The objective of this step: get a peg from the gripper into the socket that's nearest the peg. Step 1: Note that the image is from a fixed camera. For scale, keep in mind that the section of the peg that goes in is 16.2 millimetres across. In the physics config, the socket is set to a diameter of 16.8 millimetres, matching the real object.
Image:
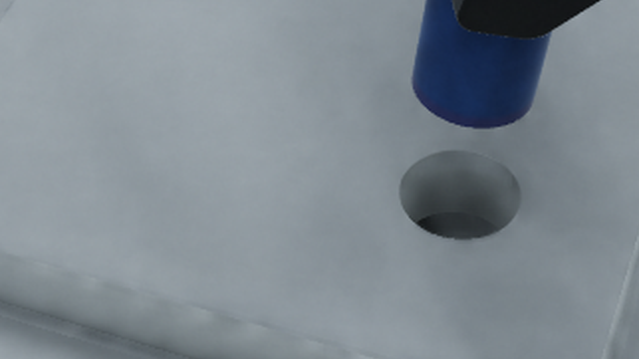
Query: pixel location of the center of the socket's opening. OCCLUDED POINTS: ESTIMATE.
(459, 192)
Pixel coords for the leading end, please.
(472, 88)
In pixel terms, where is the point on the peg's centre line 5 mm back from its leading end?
(478, 59)
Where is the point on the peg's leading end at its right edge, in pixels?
(534, 97)
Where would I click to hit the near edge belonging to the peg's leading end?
(469, 130)
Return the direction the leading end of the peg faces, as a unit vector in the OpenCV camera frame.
[-0.02, 0.70, 0.72]
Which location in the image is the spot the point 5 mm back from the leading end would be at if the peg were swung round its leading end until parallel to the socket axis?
(474, 60)
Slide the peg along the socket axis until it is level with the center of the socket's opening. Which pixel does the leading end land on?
(463, 201)
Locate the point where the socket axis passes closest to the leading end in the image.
(468, 80)
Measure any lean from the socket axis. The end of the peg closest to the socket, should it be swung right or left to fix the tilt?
It should be swung right.
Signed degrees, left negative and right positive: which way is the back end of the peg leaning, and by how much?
+5.8°
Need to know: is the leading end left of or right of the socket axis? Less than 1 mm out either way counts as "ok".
ok
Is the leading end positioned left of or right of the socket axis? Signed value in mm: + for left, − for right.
-1
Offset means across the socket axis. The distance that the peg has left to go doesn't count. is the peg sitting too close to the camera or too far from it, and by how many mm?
too close to the camera, 2 mm
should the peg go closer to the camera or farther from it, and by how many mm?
farther from the camera, 2 mm
